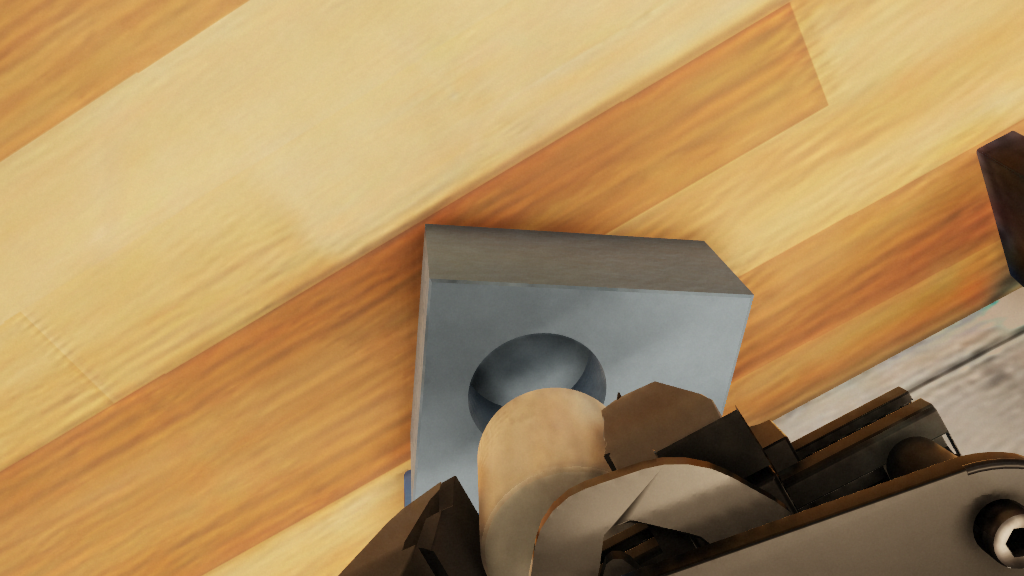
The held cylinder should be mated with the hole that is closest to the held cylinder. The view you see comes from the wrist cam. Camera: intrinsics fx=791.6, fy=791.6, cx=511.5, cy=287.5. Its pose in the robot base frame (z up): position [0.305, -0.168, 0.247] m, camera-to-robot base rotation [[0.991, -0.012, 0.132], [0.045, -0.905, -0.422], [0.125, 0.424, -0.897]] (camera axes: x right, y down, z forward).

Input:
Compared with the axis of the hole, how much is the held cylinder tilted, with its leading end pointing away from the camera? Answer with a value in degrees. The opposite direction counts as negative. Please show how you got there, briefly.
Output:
If it were straight, the held cylinder would be seen about 38° from end-on
It's seen about 30° from end-on
Its rear end leans 38 - 30 = 8° closer to the camera, so its leading end points farther from the camera
So: 8

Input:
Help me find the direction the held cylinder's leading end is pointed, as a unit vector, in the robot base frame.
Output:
[0.07, -0.14, -0.99]

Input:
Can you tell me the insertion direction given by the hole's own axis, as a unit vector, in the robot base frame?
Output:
[0.00, 0.00, -1.00]

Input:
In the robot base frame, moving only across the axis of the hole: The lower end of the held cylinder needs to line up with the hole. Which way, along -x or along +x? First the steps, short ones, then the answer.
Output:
Move right ≈ 0.5 mm, along [0.96, 0.29, 0.00]
Move farther from the camera ≈ 4.2 mm, along [0.29, -0.96, 0.00]
x: 0.5 × 0.96 + 4.2 × 0.29 = 1.7 mm
So: +x

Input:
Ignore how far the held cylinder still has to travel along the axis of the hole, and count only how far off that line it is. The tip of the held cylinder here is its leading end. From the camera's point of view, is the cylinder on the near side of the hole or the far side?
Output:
The near side.

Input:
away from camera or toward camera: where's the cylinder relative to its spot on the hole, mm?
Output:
toward camera, 4.2 mm

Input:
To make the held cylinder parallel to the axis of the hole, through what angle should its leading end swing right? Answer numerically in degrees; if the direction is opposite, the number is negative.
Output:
-2

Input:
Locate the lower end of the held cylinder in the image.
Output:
(551, 453)

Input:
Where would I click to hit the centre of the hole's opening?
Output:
(537, 394)

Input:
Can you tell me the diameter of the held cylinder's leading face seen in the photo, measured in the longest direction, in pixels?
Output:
148

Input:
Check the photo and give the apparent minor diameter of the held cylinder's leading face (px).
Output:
131

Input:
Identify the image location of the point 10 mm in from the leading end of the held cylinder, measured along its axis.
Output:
(557, 480)

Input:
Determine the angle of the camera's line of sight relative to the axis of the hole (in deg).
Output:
34

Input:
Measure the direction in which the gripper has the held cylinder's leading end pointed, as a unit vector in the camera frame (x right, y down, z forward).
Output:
[-0.06, -0.29, 0.95]

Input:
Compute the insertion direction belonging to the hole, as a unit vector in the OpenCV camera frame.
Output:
[-0.12, -0.42, 0.90]

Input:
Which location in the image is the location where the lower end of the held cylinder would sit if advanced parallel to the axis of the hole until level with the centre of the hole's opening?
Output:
(531, 380)
